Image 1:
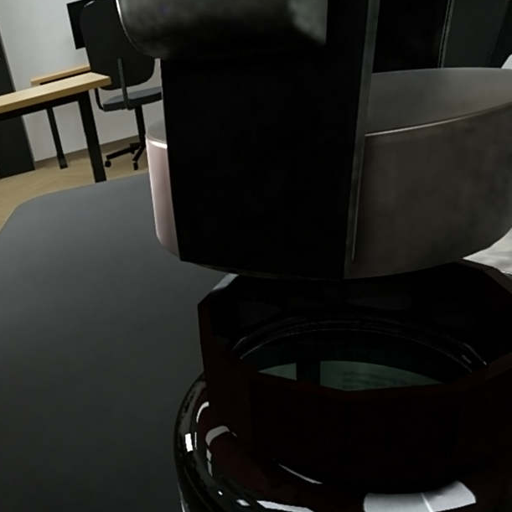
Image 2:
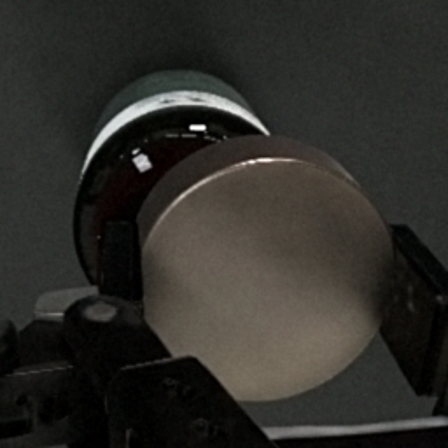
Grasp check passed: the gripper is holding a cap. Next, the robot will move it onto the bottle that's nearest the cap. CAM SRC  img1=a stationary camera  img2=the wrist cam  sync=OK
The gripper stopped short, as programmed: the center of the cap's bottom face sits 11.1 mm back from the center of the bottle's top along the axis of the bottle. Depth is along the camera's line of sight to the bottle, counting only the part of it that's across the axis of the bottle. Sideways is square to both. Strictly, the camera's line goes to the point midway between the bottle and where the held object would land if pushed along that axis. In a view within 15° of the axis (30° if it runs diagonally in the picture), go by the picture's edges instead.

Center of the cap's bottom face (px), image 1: (313, 212)
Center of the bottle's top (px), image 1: (347, 304)
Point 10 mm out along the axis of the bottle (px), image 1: (349, 246)
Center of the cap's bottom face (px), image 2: (253, 254)
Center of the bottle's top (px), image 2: (197, 269)
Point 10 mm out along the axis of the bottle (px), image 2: (199, 286)
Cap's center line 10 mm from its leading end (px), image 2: (260, 273)
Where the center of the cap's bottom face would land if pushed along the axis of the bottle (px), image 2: (246, 236)
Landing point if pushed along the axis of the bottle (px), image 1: (313, 270)
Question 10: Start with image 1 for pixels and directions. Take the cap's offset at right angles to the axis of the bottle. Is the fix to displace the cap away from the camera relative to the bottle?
No
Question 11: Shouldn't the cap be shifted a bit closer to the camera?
Yes
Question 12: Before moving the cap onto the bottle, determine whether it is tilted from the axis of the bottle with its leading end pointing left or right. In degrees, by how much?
3 deg left
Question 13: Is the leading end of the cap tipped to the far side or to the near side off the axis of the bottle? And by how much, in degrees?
1 deg to the near side
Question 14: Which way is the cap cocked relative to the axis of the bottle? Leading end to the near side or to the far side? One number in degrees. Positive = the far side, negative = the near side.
-1
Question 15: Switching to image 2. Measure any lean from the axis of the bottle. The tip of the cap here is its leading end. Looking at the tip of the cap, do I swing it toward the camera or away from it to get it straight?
Away
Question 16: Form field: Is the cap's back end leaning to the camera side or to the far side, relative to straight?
The back end leans 3° to the far side.
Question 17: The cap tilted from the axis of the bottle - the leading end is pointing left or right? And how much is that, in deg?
1 deg left
